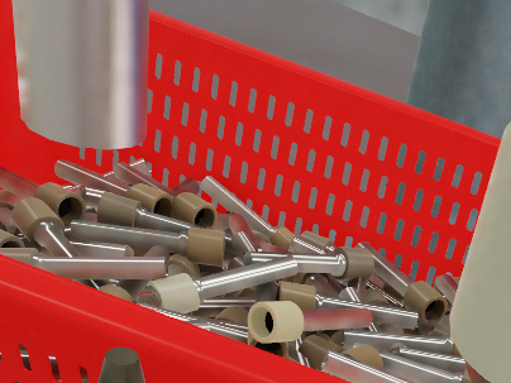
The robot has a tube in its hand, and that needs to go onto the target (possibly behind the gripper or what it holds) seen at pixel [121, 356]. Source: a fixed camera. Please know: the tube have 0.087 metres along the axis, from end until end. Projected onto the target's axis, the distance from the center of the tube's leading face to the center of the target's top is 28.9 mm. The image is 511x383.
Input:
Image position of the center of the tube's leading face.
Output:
[86, 125]
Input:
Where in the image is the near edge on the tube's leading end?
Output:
[85, 148]
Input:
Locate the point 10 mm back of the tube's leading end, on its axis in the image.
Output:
[83, 24]
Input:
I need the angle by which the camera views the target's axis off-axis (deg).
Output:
54°
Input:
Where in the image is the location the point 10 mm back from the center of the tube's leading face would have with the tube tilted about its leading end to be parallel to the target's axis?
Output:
[83, 25]
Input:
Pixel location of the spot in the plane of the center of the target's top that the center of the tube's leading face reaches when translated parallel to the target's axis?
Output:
[93, 347]
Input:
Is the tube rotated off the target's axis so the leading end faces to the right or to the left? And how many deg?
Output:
0°
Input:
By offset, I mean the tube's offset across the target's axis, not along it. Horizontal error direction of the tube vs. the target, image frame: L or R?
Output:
L
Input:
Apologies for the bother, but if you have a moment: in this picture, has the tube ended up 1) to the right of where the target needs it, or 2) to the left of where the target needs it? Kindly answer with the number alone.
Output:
2
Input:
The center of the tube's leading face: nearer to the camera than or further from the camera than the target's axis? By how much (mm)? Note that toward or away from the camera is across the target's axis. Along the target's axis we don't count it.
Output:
further, 1.7 mm
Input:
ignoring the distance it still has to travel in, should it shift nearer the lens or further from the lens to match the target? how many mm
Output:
nearer the lens, 1.7 mm
